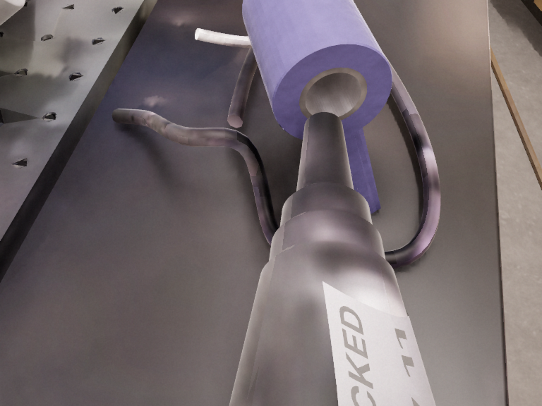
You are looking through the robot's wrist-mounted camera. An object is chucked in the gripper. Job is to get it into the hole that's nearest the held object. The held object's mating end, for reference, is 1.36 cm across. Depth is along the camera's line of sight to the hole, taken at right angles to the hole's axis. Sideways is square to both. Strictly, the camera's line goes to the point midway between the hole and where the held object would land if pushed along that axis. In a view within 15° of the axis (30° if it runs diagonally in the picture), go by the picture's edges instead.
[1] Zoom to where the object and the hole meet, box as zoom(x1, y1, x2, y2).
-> zoom(170, 0, 450, 280)
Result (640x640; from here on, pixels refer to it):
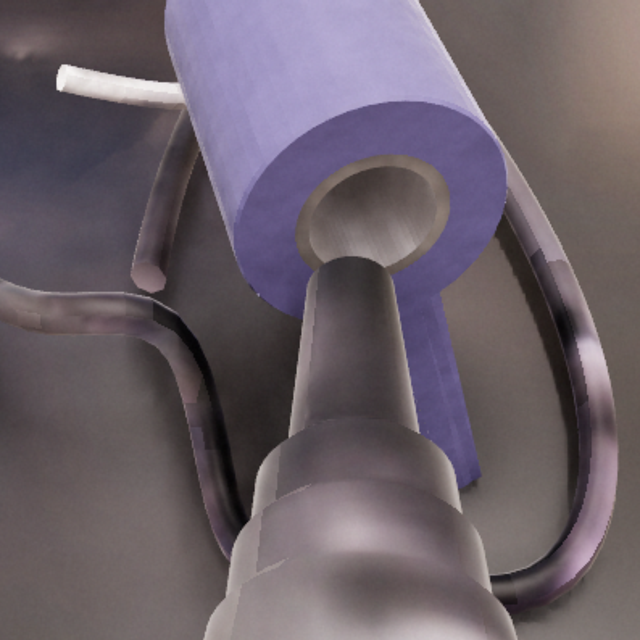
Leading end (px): (350, 289)
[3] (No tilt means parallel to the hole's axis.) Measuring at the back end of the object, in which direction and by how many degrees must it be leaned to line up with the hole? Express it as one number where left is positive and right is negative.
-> -13°
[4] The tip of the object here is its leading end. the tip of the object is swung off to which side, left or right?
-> right
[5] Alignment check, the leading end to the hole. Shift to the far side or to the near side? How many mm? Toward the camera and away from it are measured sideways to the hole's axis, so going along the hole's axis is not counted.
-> Near side, 0.1 mm
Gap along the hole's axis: 8.7 mm
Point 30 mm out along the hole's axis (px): (453, 403)
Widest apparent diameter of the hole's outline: 134 px
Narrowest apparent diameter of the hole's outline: 97 px
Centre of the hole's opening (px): (373, 221)
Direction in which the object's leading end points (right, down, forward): [0.04, -0.77, 0.64]
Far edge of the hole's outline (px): (390, 264)
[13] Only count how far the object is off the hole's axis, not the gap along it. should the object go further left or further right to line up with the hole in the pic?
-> further right
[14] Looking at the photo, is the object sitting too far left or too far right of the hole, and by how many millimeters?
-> Too far left, 5.5 mm
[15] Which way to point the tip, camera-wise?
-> Toward the camera.
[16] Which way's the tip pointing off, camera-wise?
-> Away from the camera.
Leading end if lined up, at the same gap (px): (394, 269)
